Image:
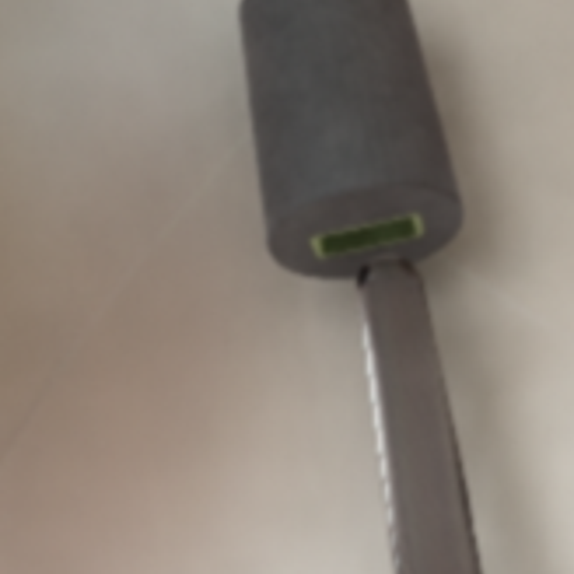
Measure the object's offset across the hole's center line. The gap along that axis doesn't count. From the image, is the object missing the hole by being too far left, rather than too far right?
No
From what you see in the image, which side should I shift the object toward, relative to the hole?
The left
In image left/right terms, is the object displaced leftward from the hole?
No
